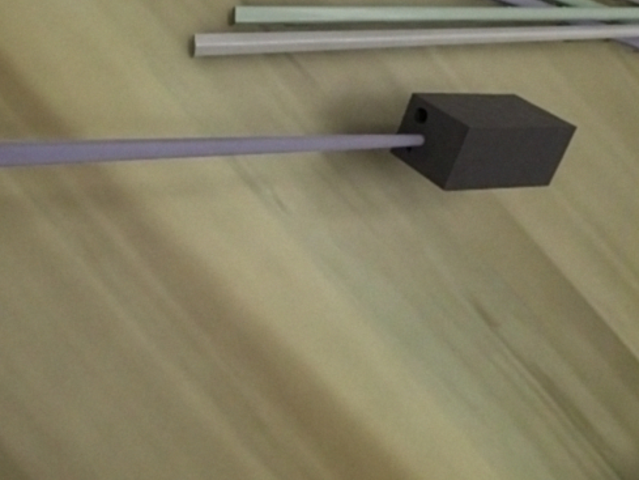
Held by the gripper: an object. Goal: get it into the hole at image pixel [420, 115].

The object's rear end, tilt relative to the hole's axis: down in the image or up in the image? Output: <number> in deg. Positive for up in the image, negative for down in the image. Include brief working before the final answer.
Leading end at (420, 139)
50 mm back along its center line: (314, 143)
If it were straight, that would be at (309, 141)
The difference has a component of 1.6 px down in the image
At about 2.98 px/mm, that's 1.6 / 2.98 = 0.5 mm
Its rear end leans asin(0.5 / 50) = 1° that way, so its leading end points up in the image
Final answer: -1
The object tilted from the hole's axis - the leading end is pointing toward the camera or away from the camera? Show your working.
If it were straight, the object would be seen about 44° from end-on
It's seen about 41° from end-on
Its rear end leans 44 - 41 = 3° toward the camera, so its leading end points away from the camera
Final answer: away
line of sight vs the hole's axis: 44°
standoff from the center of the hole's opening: 0.2 mm
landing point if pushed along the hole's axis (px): (421, 139)
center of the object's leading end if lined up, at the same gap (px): (420, 115)
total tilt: 3°
